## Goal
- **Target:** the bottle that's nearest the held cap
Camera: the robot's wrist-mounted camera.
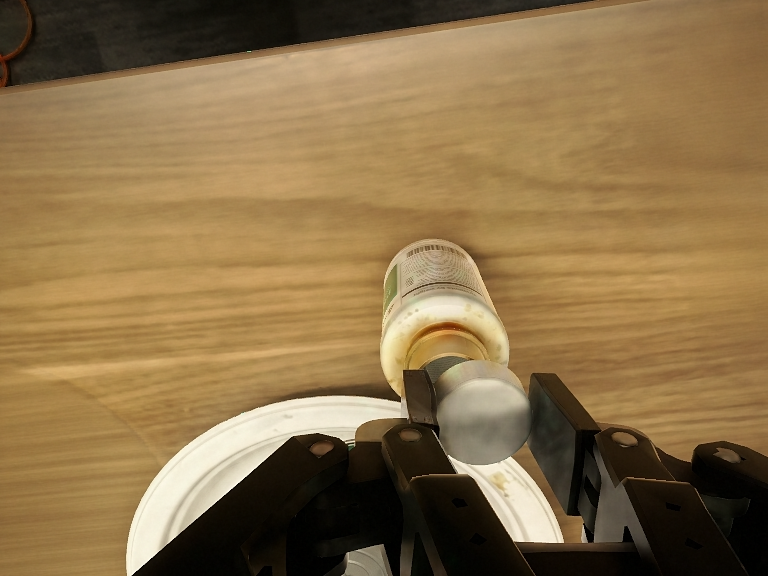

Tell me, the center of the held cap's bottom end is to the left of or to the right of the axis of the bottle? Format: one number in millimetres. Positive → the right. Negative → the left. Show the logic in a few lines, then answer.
Leading end at (475, 403), bottle at (450, 387)
Gap along the axis ≈ 5.8 mm
Pushed straight on, it lands at (473, 393)
Its miss has a component of 20.9 px to the right
Scale that way ≈ 3.43 px/mm
Offset = 20.9 / 3.43 = 6.1 mm
Final answer: 6.1
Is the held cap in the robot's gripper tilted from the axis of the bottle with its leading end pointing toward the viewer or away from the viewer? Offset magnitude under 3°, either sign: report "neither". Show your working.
Leading end at (475, 403)
10 mm back along its center line: (482, 421)
If it were straight, that would be at (480, 422)
The difference has a component of 0.5 px toward the viewer
At about 3.24 px/mm, that's 0.5 / 3.24 = 0.2 mm
Its rear end leans asin(0.2 / 10) = 1° that way, so its leading end points away from the viewer
Final answer: neither
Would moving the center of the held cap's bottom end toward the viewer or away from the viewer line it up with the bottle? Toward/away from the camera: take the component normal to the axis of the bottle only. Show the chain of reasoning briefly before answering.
Leading end at (475, 403), bottle at (450, 387)
Gap along the axis ≈ 5.8 mm
Pushed straight on, it lands at (473, 393)
Its miss has a component of 10.2 px away from the viewer
Scale that way ≈ 3.03 px/mm
Offset = 10.2 / 3.03 = 3.4 mm
Final answer: toward
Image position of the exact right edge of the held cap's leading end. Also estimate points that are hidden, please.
(523, 392)
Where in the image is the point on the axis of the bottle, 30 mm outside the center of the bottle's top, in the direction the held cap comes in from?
(461, 447)
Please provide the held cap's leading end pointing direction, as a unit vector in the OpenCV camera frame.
[-0.04, -0.30, 0.95]
